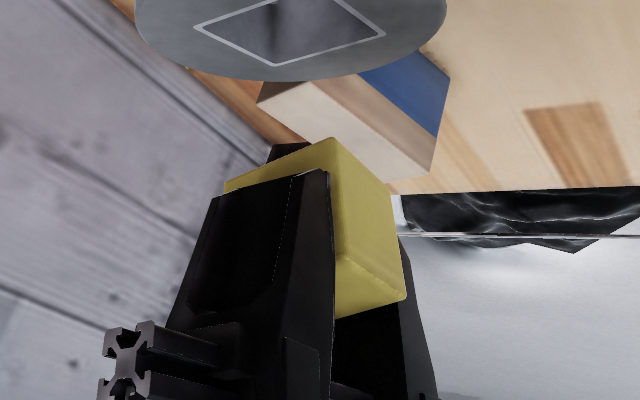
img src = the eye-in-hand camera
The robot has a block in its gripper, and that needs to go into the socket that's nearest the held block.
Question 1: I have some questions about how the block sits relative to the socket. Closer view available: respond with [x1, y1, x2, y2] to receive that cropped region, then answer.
[130, 0, 520, 390]
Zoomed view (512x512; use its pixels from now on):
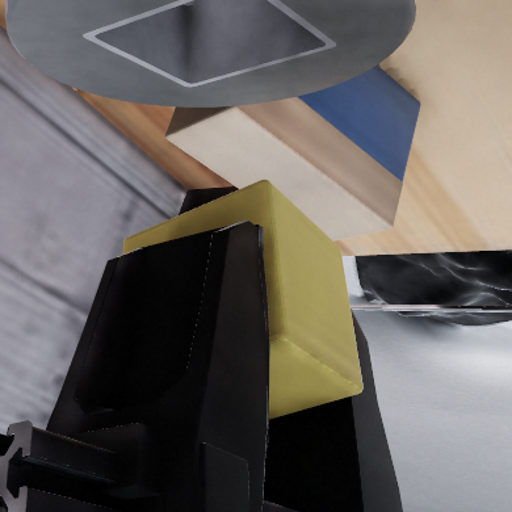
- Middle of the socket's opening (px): (213, 40)
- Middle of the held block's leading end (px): (234, 241)
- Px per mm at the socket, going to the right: 5.5
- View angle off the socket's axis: 66°
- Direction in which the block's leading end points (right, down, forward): [-0.08, -0.86, 0.51]
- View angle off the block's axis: 58°
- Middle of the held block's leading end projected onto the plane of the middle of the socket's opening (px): (225, 42)

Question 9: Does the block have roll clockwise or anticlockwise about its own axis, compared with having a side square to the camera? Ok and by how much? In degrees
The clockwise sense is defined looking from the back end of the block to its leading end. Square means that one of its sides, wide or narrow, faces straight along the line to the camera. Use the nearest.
Anticlockwise, 30°

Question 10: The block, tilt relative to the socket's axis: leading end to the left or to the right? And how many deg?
Left, 2°

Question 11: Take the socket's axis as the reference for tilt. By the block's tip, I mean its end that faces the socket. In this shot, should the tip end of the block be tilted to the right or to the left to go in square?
It should be tilted to the right.

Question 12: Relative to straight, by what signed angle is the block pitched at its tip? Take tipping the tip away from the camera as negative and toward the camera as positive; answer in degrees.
-22°

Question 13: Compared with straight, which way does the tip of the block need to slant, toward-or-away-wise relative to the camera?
Toward the camera
